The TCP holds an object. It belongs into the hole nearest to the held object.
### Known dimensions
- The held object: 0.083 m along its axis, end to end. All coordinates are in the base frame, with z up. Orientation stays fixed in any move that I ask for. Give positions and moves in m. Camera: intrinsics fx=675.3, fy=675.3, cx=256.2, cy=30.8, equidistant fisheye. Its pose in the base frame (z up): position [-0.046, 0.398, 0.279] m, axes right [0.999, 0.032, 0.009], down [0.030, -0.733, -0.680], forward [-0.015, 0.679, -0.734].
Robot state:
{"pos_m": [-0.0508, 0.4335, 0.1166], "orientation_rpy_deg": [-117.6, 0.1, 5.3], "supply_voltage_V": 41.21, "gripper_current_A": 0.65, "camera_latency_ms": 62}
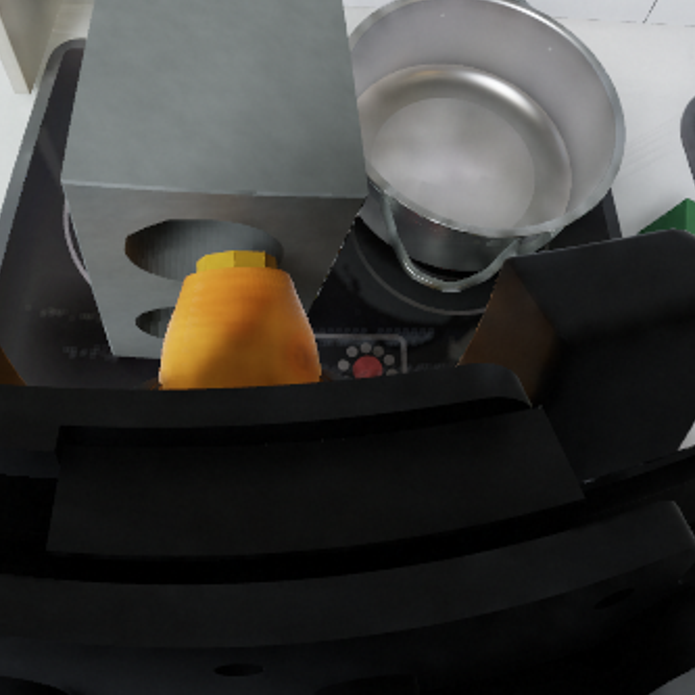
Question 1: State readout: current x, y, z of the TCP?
[-0.0508, 0.4335, 0.1166]

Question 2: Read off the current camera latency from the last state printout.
62 ms
